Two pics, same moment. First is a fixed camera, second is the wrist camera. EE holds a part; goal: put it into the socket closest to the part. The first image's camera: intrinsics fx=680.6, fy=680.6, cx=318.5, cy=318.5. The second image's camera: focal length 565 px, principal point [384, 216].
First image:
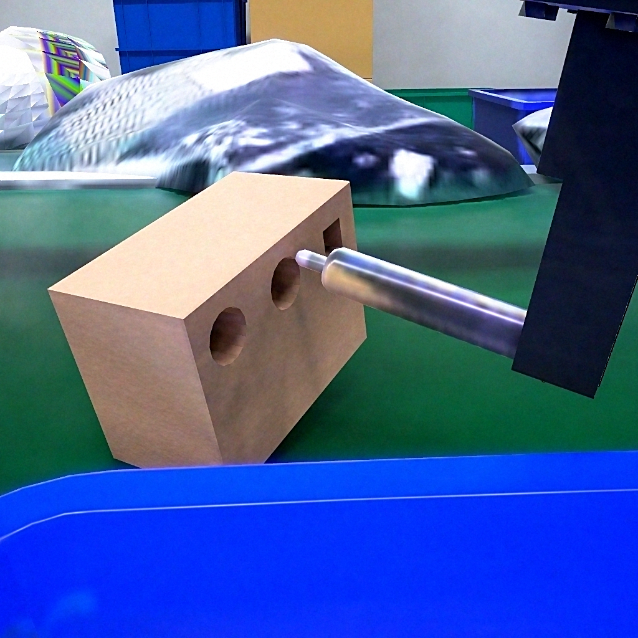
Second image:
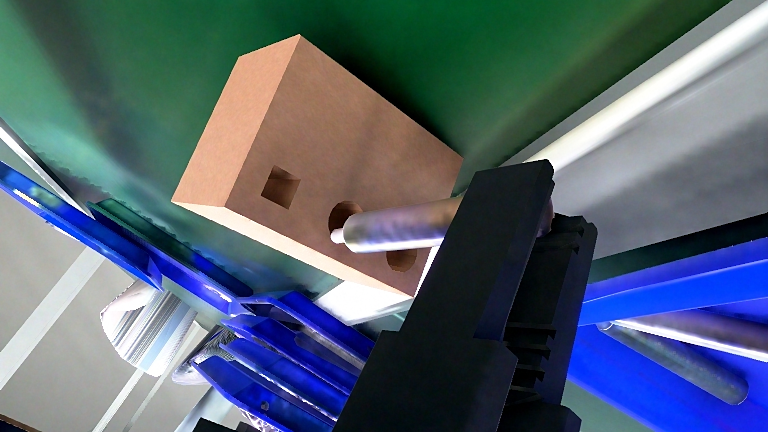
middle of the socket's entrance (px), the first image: [286, 283]
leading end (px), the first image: [298, 256]
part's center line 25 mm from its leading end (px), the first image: [394, 289]
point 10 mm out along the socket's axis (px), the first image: [322, 289]
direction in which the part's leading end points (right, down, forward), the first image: [-0.86, -0.34, 0.38]
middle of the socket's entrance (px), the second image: [346, 222]
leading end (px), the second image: [334, 236]
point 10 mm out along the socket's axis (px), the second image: [367, 225]
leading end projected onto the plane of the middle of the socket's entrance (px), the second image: [329, 235]
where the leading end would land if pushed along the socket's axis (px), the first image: [290, 254]

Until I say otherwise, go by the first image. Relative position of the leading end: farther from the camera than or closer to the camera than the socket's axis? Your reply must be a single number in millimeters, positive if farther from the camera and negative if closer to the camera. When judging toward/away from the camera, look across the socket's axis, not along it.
0

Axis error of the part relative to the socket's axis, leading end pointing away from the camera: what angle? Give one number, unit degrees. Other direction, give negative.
-5

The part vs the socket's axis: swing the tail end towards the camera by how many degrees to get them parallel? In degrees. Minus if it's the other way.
5

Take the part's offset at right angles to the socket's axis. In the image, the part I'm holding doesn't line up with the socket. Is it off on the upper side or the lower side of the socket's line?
upper

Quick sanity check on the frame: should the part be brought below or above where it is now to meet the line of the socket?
Below
